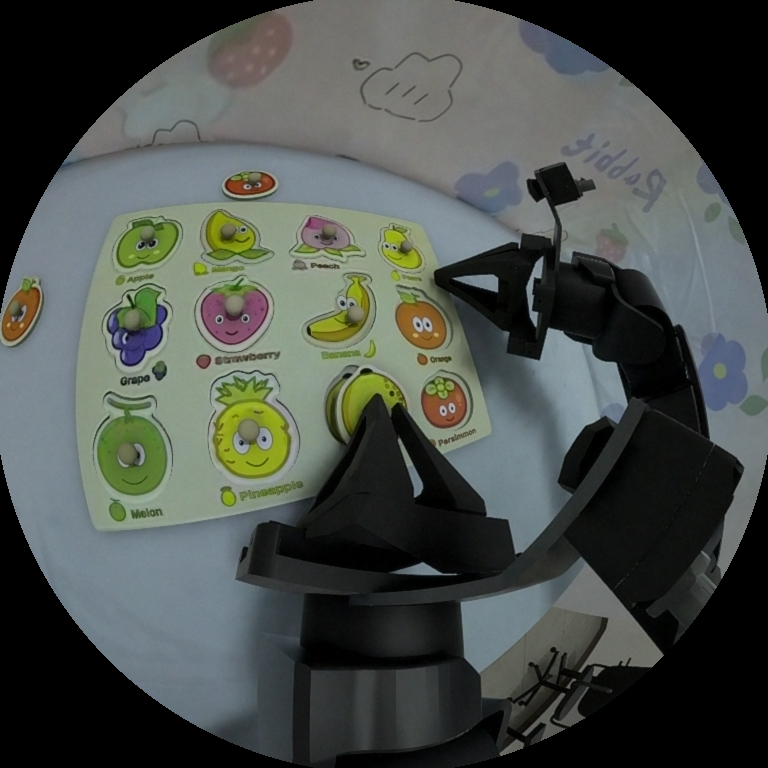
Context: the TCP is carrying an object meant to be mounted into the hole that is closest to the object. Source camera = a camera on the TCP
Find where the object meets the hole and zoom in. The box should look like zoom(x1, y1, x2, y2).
zoom(260, 320, 470, 530)
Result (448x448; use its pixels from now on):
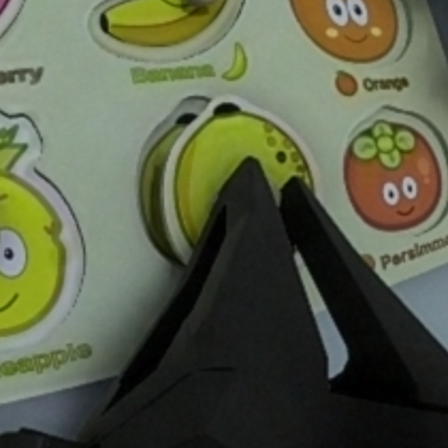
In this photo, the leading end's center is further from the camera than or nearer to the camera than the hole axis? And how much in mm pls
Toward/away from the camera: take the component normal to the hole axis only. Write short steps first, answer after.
Leading end at (243, 199), hole at (217, 192)
Gap along the axis ≈ 8.6 mm
Pushed straight in, it lands at (230, 204)
Its miss has a component of 7.9 px further from the camera
Scale that way ≈ 3.07 px/mm
Offset = 7.9 / 3.07 = 2.6 mm
Final answer: 2.6 mm further
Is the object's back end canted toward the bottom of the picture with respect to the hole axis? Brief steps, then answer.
Leading end at (243, 199)
10 mm back along its center line: (258, 195)
If it were straight, that would be at (259, 193)
The difference has a component of 1.8 px toward the bottom of the picture
At about 3.76 px/mm, that's 1.8 / 3.76 = 0.5 mm
Its back end leans asin(0.5 / 10) = 3° that way, so its leading end points toward the top of the picture
Final answer: yes
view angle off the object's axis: 25 deg
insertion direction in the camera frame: [-0.46, 0.26, 0.85]
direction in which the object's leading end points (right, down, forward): [-0.44, 0.20, 0.88]
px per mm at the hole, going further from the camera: 3.1
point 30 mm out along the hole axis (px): (264, 171)
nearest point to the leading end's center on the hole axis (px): (229, 187)
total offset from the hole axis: 5.3 mm
